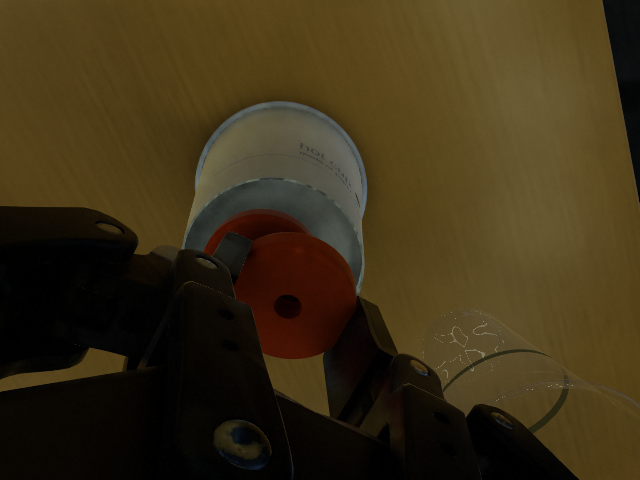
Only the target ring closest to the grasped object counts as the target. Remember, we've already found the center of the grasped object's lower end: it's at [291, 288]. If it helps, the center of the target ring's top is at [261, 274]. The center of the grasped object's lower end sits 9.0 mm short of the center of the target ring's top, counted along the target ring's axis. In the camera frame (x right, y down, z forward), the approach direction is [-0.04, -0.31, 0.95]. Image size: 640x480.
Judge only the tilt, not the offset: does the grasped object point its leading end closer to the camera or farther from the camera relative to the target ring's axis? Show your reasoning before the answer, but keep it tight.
If it were straight, the grasped object would be seen about 23° from end-on
It's seen about 32° from end-on
Its rear end leans 32 - 23 = 9° farther from the camera, so its leading end points closer to the camera
Answer: Closer
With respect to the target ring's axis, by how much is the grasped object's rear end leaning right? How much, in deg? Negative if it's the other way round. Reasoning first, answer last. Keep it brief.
Leading end at [291, 288]
10 mm back along its center line: [287, 307]
If it were straight, that would be at [291, 303]
The difference has a component of 3.5 px left
At about 3.66 px/mm, that's 3.5 / 3.66 = 1.0 mm
Its rear end leans asin(1.0 / 10) = 6° that way, so its leading end points right
Answer: -6
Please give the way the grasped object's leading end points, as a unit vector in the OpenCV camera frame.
[0.07, -0.44, 0.90]
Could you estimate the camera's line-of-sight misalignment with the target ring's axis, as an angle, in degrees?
22
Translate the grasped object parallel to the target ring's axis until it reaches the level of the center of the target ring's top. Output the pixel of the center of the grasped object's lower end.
[292, 276]
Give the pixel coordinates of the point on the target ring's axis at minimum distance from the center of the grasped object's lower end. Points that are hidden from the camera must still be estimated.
[259, 286]
